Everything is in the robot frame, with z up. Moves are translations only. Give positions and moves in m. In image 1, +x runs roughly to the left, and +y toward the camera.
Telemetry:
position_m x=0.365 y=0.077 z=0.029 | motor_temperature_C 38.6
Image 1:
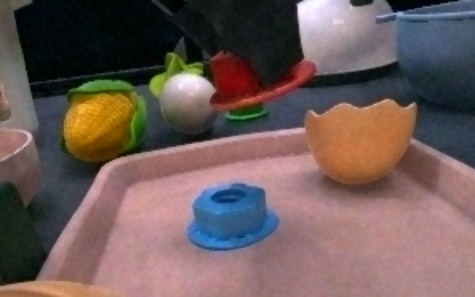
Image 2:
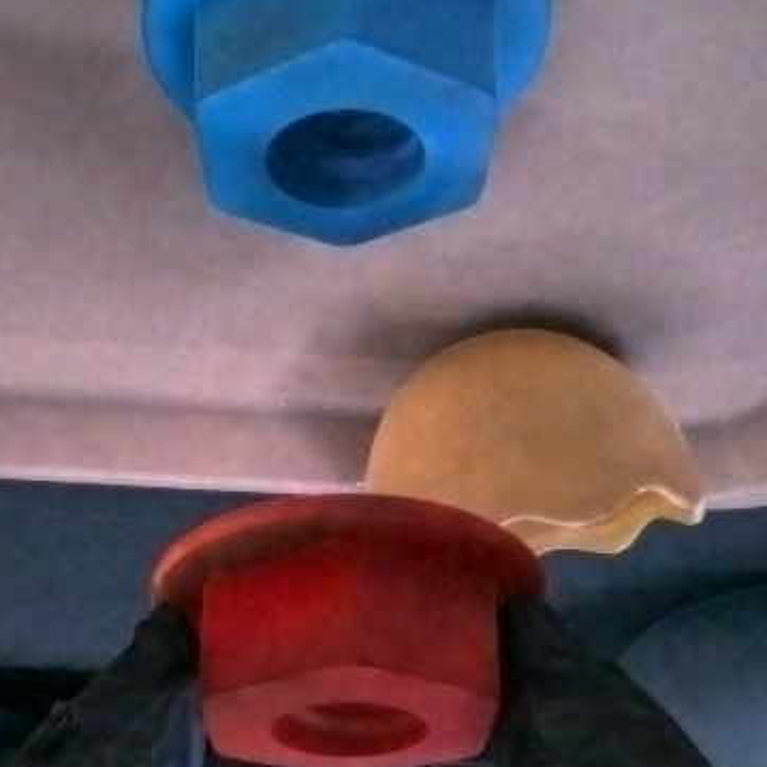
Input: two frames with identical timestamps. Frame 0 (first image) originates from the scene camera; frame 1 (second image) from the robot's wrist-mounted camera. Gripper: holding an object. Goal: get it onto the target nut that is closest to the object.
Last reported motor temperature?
38.6 C
